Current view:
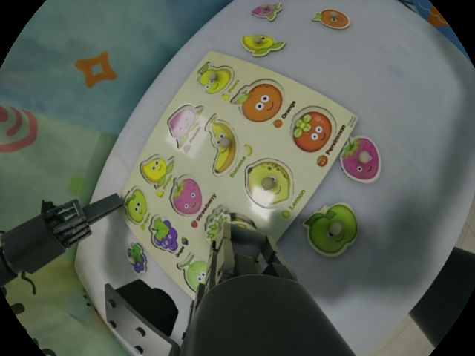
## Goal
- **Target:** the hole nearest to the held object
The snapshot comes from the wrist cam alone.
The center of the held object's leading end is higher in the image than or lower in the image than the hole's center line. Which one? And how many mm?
lower, 7.1 mm
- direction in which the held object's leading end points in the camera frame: [0.27, 0.06, 0.96]
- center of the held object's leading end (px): (233, 239)
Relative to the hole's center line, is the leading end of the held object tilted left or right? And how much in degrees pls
left, 3°
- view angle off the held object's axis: 23°
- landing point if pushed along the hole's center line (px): (234, 238)
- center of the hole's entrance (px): (230, 231)
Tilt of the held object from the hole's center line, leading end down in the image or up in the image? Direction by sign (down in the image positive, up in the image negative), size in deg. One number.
-1
